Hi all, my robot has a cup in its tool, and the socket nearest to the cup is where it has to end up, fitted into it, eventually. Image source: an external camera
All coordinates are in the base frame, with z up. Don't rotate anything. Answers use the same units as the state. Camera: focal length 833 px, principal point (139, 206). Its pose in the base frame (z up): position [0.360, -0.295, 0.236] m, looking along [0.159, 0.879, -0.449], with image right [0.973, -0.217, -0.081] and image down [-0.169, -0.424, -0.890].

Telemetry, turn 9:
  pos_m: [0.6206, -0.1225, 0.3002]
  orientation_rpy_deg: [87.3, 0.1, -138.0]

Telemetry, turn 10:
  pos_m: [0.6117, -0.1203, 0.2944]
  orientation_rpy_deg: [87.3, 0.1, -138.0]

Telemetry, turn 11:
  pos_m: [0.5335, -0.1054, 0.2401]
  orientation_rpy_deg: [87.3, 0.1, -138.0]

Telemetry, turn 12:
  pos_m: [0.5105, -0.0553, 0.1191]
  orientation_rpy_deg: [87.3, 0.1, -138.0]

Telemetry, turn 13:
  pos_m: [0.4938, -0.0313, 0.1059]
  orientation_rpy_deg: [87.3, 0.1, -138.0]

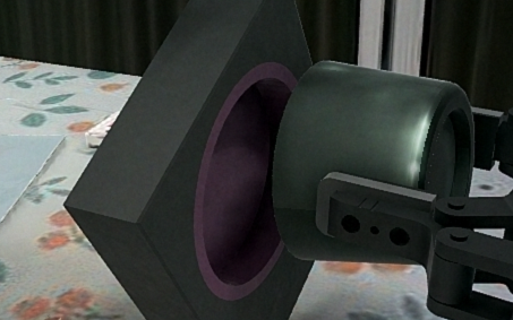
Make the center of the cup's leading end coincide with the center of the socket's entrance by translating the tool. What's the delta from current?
[-0.0280, -0.0073, -0.0011]
